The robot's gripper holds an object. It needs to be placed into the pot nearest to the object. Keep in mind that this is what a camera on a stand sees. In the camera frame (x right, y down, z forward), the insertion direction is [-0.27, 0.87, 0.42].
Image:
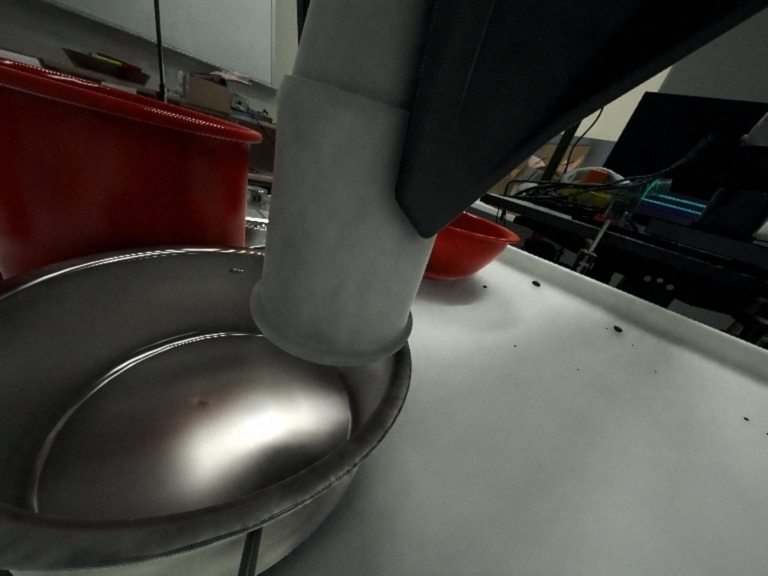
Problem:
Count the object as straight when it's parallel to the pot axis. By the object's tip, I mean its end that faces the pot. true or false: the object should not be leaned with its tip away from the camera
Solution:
true
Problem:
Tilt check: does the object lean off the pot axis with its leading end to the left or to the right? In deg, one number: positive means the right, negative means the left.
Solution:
1
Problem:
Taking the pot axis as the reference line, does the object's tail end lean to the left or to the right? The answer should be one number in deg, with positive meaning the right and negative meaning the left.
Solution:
-1
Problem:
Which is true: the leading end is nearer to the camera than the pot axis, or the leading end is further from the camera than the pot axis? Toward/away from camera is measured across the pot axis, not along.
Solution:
further
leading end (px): (336, 307)
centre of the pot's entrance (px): (236, 315)
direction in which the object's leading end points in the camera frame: [-0.27, 0.82, 0.50]
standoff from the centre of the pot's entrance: 5 mm
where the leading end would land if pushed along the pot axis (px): (333, 320)
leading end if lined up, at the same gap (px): (236, 300)
